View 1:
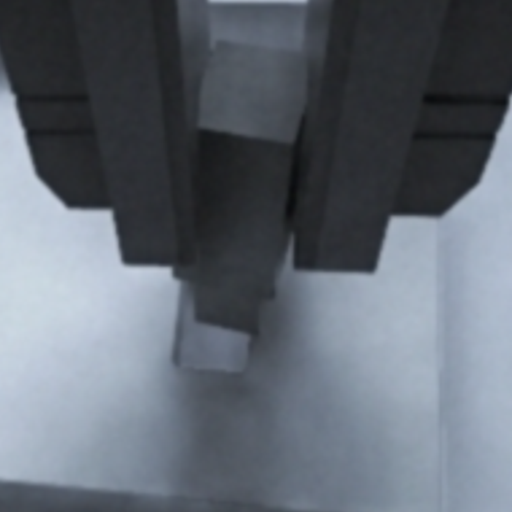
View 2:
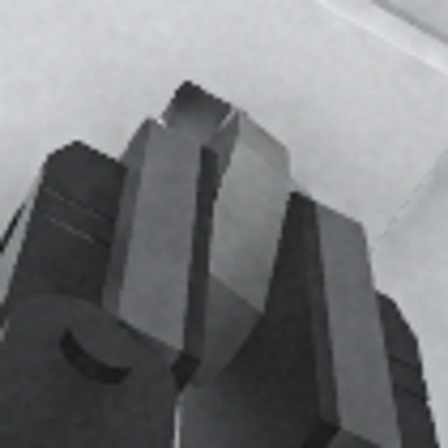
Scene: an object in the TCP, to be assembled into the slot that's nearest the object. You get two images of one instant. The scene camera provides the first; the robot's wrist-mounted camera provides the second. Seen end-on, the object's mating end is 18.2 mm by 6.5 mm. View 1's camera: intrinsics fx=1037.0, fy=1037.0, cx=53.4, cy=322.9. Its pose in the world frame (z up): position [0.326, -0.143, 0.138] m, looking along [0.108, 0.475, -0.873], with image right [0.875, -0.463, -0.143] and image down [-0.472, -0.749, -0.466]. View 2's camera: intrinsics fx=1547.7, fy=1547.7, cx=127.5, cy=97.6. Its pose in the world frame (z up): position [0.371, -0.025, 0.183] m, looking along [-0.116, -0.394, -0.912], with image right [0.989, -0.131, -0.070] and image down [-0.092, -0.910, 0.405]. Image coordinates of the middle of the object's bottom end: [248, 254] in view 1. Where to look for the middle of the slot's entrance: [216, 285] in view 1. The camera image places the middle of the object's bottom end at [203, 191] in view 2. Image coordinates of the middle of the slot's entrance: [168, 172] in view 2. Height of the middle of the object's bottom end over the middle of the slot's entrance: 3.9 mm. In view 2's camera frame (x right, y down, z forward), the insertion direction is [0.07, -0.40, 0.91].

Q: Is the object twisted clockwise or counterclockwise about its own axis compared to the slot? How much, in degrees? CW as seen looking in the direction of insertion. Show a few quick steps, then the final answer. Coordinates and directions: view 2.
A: Across its leading end, its midline runs from [179, 172] to [228, 210]
Matched to the slot, that would run from [175, 176] to [231, 206]
So it's rolled about 10° clockwise
Final answer: clockwise, 10°
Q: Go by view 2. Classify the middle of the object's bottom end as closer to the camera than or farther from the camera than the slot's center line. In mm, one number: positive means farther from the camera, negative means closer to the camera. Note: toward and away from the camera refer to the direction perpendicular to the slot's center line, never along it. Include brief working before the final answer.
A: View 2: leading end at [203, 191], slot at [168, 172]
View 1: leading end at [248, 254], slot at [216, 285]
Let g be the gap along the axis, d the offset away from view 2's camera, and s the offset to the right in view 2
s ≈ 3.7 mm
In view 2 it looks 1.5 mm out along the axis: 0.45 g + 0.89 d - 0.02 s = 1.5
In view 1 it looks 3.3 mm out along the axis: 0.5 g - 0.81 d + 0.31 s = 3.3
Solving: g = 3.9 mm, d = -0.2 mm
Final answer: -0.2
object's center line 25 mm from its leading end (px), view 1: [254, 94]
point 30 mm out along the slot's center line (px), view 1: [214, 103]
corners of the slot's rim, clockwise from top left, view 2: [183, 80], [250, 116], [154, 260], [90, 227]
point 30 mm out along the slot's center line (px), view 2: [152, 331]
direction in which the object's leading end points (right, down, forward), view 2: [0.07, -0.40, 0.92]
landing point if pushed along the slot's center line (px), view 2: [204, 173]
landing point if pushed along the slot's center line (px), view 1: [248, 273]
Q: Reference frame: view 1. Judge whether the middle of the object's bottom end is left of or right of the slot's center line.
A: right
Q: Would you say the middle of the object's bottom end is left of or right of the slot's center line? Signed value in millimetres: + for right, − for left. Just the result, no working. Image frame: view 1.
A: 3.3
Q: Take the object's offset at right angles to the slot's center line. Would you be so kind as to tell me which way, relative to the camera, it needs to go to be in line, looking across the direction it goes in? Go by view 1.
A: Toward the camera
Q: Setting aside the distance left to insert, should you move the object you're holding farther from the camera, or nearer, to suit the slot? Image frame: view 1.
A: Nearer
